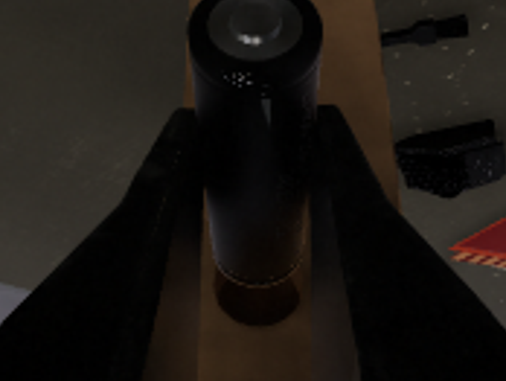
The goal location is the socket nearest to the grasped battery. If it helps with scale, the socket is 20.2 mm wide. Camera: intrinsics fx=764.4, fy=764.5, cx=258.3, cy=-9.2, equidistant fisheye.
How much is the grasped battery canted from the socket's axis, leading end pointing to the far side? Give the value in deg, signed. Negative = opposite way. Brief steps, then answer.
If it were straight, the grasped battery would be seen about 22° from end-on
It's seen about 26° from end-on
Its rear end leans 26 - 22 = 4° to the far side, so its leading end points to the near side
Answer: -4

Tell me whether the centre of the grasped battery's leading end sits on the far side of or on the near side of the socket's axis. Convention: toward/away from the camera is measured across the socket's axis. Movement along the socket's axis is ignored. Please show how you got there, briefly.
Leading end at [258, 247], socket at [258, 283]
Gap along the axis ≈ 17.6 mm
Pushed straight in, it lands at [258, 276]
Its miss has a component of 7.0 px to the far side
Scale that way ≈ 4.16 px/mm
Offset = 7.0 / 4.16 = 1.7 mm
Answer: Far side
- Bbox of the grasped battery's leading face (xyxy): [212, 208, 303, 289]
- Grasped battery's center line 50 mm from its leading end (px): [255, 101]
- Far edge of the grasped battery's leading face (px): [257, 208]
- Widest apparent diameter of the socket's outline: 90 px
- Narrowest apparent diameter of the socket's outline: 84 px
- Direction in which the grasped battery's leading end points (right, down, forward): [0.01, 0.71, 0.71]
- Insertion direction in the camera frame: [0.00, 0.66, 0.75]
